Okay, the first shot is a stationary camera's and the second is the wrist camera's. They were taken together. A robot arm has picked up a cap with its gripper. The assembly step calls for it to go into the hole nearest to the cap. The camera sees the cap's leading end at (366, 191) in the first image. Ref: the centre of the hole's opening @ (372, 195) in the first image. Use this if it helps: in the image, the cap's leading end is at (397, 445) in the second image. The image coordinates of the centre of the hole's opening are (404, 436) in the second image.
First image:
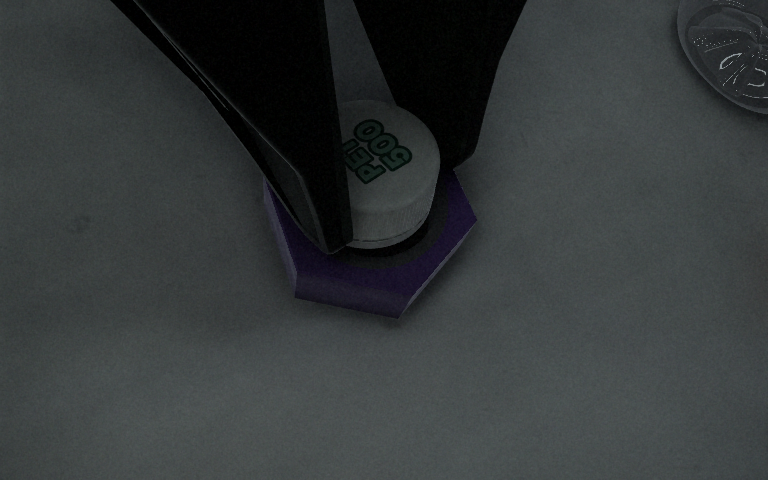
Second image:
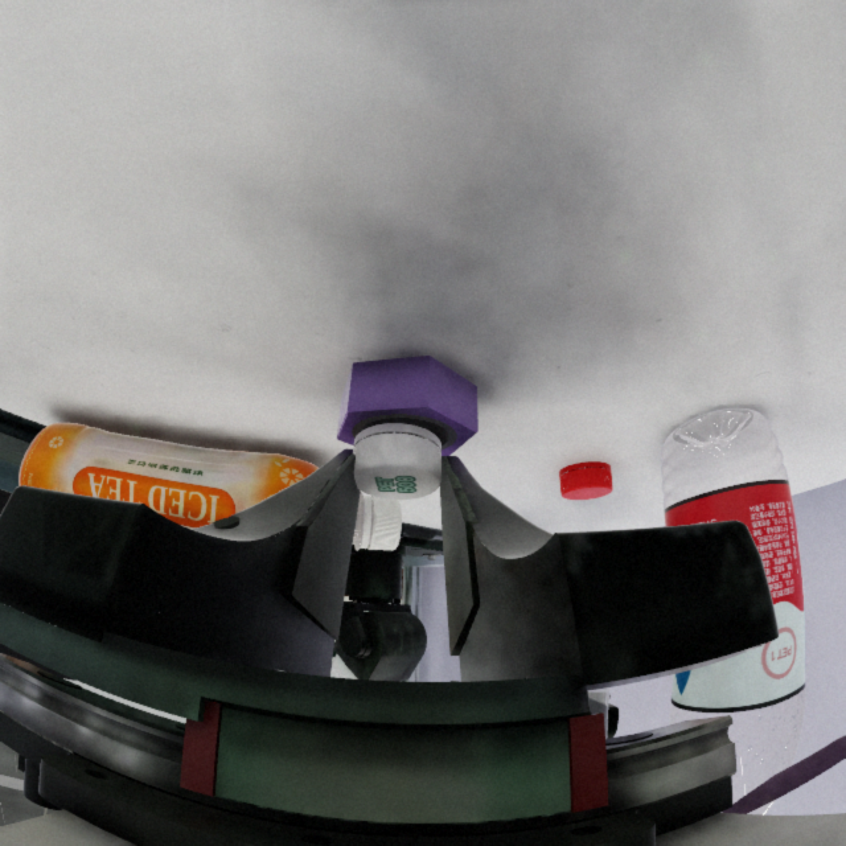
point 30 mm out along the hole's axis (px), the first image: (394, 121)
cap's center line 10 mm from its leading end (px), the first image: (368, 164)
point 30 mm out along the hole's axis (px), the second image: (400, 521)
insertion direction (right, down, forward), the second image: [0.03, -0.91, 0.41]
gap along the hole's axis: 4 mm
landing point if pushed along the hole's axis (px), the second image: (398, 435)
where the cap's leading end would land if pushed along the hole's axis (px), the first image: (363, 199)
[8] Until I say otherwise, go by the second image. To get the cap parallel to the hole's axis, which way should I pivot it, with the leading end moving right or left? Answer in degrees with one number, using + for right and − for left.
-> 0.3
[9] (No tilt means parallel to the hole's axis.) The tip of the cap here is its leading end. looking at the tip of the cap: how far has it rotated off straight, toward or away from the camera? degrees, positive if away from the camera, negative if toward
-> +7.7°
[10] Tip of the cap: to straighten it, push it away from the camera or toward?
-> Toward
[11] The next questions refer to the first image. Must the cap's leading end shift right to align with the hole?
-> yes
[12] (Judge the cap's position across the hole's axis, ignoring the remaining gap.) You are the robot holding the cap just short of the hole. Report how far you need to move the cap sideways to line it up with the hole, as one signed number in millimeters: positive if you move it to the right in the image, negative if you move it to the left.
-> +2 mm
